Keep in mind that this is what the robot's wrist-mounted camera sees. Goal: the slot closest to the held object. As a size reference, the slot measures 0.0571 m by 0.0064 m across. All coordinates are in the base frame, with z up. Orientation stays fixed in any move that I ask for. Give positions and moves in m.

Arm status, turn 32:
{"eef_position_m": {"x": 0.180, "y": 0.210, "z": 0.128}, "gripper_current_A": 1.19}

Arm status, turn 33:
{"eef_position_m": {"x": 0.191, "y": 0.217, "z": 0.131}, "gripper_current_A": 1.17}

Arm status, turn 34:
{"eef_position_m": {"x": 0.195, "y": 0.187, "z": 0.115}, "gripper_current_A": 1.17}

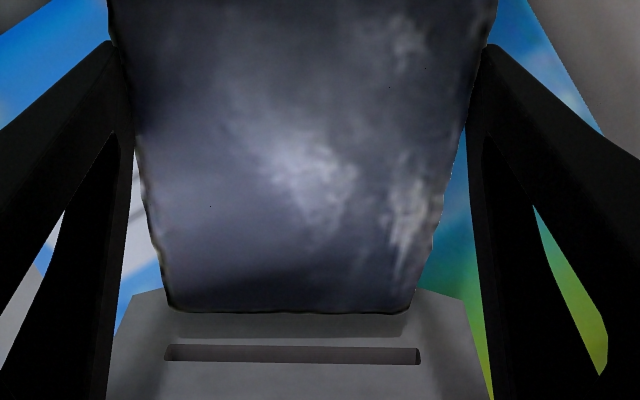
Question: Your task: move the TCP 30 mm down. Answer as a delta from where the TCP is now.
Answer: {"x": 0.000, "y": 0.000, "z": -0.030}

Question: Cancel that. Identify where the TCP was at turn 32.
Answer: {"x": 0.180, "y": 0.210, "z": 0.128}

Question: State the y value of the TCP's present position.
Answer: 0.187 m
